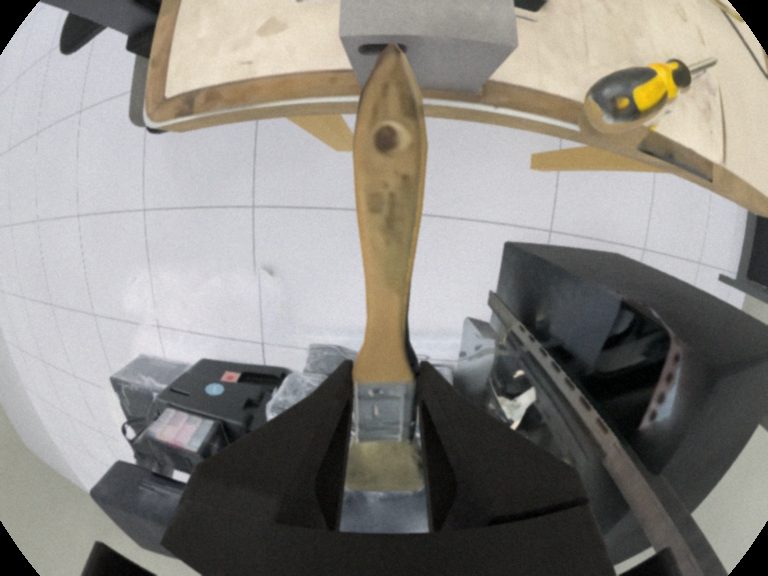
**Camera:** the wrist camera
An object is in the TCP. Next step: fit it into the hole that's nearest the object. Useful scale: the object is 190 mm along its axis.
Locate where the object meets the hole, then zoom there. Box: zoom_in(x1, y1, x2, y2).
zoom_in(340, 0, 570, 230)
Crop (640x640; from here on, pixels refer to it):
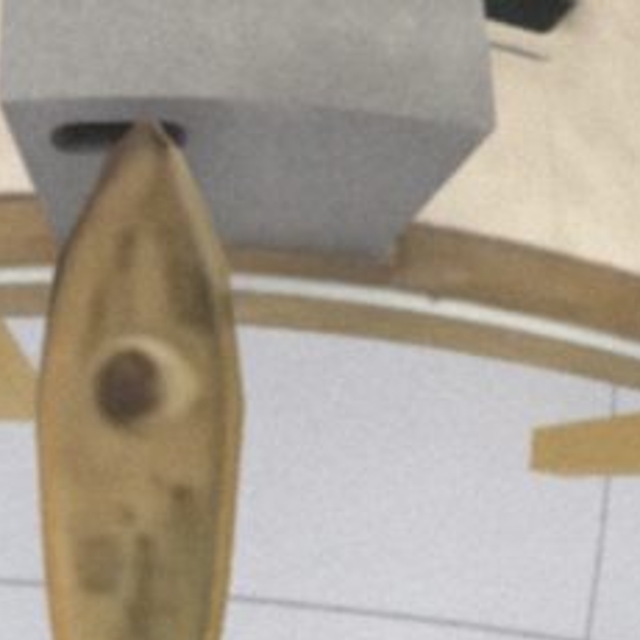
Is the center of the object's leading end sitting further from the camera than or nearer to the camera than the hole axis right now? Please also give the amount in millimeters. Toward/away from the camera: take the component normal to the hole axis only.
8.1 mm nearer
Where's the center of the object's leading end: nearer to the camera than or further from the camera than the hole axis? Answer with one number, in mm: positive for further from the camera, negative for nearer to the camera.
-8.1
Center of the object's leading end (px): [144, 126]
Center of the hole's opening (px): [118, 138]
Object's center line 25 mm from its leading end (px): [142, 322]
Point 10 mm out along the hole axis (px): [117, 207]
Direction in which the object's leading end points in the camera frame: [0.01, -0.95, -0.31]
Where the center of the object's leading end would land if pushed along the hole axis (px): [145, 111]
